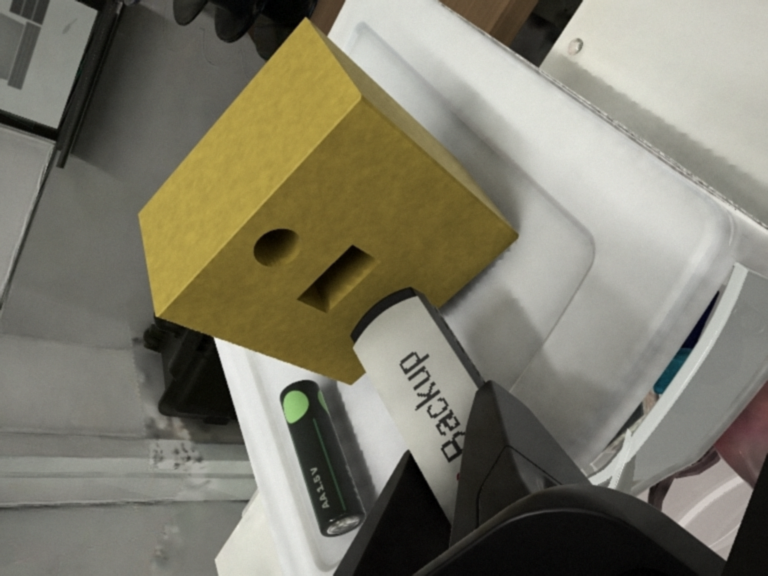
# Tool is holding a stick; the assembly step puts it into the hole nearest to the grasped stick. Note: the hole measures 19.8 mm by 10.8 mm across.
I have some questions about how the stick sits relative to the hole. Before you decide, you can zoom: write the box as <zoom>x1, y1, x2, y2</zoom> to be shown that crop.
<zoom>160, 160, 480, 480</zoom>
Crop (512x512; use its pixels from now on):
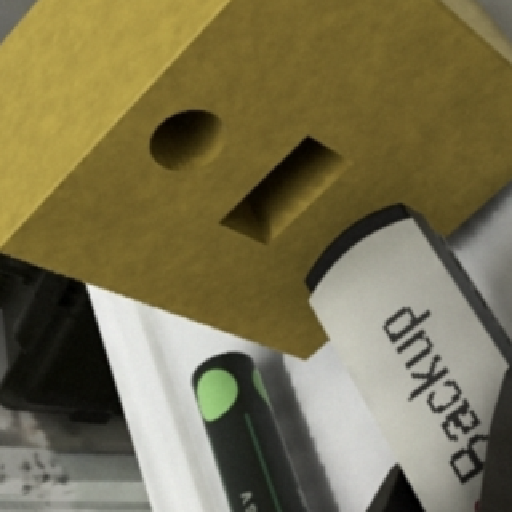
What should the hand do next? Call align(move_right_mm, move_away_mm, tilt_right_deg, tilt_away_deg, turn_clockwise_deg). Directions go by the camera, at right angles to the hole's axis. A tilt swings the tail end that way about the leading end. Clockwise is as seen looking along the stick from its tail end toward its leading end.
align(-6.5, 0.2, -4, -12, -5)
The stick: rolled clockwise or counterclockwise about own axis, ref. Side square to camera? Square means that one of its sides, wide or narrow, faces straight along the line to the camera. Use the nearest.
counterclockwise
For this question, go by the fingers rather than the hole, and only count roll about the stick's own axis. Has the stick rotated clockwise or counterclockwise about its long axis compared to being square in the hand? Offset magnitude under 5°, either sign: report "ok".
clockwise
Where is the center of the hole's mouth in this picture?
(286, 192)
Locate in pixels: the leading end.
(357, 235)
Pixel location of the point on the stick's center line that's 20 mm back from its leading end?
(427, 350)
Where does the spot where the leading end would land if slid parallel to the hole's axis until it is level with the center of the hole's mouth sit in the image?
(324, 173)
